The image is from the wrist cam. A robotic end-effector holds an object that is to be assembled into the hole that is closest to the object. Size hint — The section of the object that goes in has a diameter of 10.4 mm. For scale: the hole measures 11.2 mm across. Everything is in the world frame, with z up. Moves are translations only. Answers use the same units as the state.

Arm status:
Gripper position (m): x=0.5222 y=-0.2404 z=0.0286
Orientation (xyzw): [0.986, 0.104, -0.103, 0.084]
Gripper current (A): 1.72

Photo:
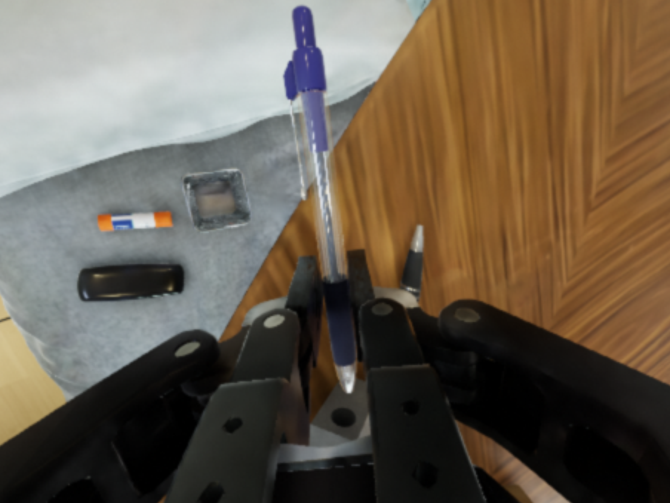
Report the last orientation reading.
[0.986, 0.104, -0.103, 0.084]
